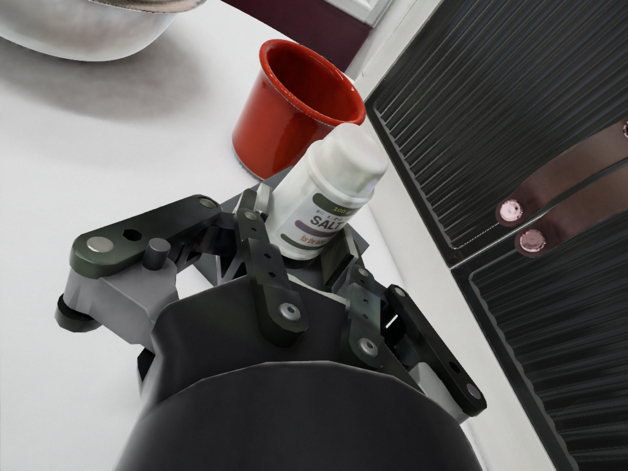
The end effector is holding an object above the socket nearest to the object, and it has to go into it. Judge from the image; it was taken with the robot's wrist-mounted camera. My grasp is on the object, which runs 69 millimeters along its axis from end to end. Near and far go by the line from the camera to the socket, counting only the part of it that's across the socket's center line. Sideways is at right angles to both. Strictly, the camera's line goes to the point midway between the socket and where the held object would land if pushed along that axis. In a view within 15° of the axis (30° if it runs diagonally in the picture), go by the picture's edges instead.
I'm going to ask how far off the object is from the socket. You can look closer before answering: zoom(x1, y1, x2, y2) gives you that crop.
zoom(210, 140, 400, 330)
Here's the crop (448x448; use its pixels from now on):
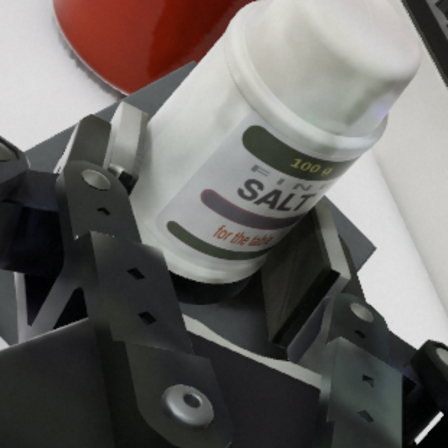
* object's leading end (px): [193, 204]
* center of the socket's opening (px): [180, 224]
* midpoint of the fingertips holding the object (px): [213, 180]
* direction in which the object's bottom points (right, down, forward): [-0.51, 0.52, 0.68]
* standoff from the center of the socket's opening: 8.3 mm
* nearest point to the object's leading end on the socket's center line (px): [195, 206]
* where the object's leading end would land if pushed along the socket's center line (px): [178, 223]
